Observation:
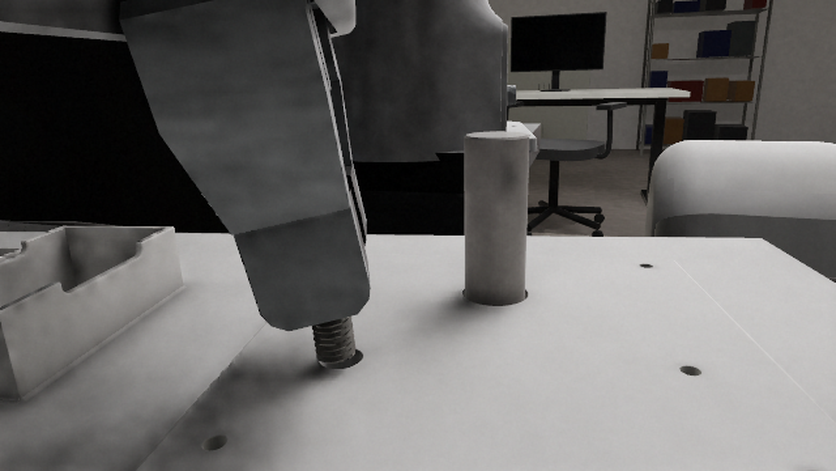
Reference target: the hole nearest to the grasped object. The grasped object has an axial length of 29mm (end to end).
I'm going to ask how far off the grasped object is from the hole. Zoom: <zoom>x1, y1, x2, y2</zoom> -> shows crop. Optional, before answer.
<zoom>240, 280, 380, 420</zoom>
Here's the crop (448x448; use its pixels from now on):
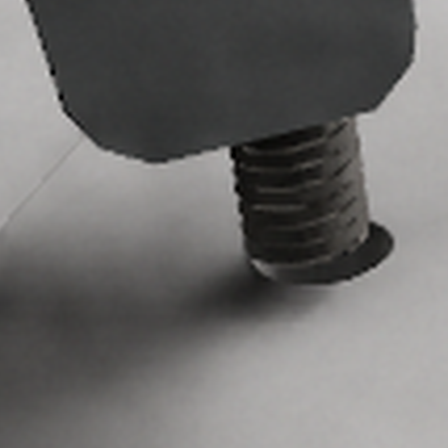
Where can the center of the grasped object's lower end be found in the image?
[308, 237]
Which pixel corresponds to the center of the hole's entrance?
[323, 248]
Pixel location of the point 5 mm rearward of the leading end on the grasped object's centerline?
[298, 167]
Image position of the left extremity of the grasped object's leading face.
[243, 248]
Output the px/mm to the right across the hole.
15.5
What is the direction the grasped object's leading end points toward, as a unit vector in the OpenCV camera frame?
[0.08, 0.95, 0.31]
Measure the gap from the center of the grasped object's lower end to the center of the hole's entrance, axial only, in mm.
2
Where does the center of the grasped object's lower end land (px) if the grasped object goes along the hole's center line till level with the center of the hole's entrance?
[310, 265]
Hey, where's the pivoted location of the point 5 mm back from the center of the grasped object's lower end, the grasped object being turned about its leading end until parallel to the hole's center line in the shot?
[302, 166]
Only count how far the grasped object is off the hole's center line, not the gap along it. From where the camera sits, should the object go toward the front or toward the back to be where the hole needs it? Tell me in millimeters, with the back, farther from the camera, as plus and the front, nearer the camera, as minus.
+2 mm
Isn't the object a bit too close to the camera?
Yes
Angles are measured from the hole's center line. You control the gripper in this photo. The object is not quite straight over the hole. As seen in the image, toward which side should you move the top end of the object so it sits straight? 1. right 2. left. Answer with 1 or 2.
1
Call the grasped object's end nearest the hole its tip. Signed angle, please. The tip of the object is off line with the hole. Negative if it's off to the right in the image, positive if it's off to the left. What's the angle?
-3°
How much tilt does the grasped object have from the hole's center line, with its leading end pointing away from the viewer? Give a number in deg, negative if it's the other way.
1
